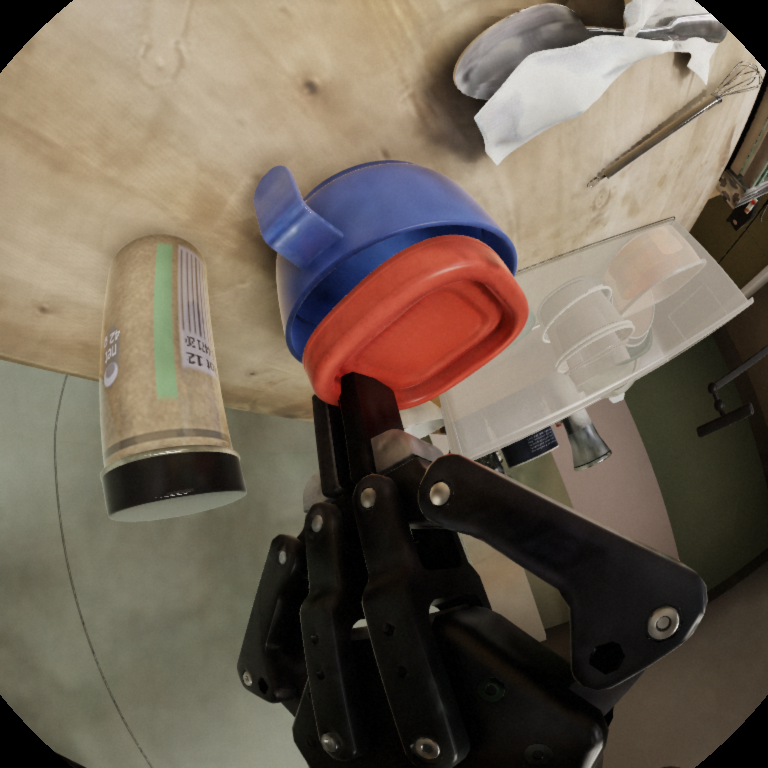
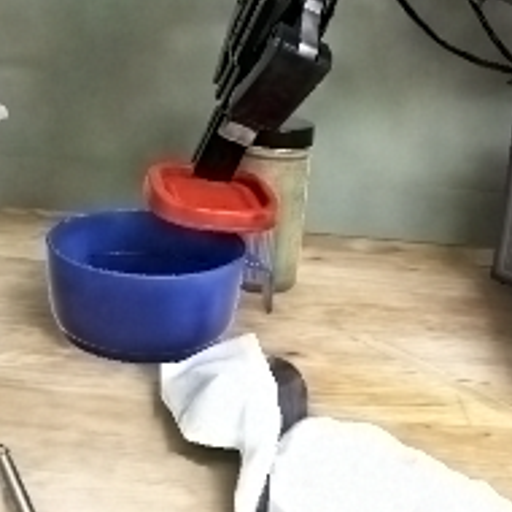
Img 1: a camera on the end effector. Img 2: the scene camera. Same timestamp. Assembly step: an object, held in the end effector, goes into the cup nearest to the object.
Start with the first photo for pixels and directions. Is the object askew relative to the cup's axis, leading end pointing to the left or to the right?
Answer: Left
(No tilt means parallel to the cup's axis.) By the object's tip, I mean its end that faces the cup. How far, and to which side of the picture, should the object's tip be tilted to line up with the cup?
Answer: 4° to the right
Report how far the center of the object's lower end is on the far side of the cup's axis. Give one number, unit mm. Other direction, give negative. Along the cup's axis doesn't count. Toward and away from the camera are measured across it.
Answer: -31.2
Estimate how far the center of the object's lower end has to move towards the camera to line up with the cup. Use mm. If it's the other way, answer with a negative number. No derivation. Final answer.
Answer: -31.2
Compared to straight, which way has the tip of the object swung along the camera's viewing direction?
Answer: Away from the camera
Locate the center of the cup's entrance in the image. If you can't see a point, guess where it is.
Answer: (409, 314)
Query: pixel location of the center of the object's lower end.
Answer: (418, 334)
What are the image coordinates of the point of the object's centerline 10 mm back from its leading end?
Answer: (431, 359)
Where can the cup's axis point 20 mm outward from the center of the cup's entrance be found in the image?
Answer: (426, 353)
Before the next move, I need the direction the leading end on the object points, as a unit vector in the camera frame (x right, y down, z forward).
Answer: [-0.37, -0.83, 0.42]
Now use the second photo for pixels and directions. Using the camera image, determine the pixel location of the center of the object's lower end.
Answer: (206, 202)
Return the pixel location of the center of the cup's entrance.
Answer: (146, 239)
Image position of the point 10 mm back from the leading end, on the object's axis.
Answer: (210, 184)
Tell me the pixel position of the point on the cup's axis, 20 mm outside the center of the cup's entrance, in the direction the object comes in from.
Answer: (148, 203)
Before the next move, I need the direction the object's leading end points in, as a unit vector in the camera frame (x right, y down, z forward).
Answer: [-0.12, 0.91, 0.39]
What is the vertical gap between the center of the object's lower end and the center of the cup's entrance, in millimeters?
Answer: 24.4 mm
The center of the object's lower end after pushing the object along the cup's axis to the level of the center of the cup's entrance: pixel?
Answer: (203, 247)
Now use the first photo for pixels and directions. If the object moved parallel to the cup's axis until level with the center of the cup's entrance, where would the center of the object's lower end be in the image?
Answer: (391, 277)
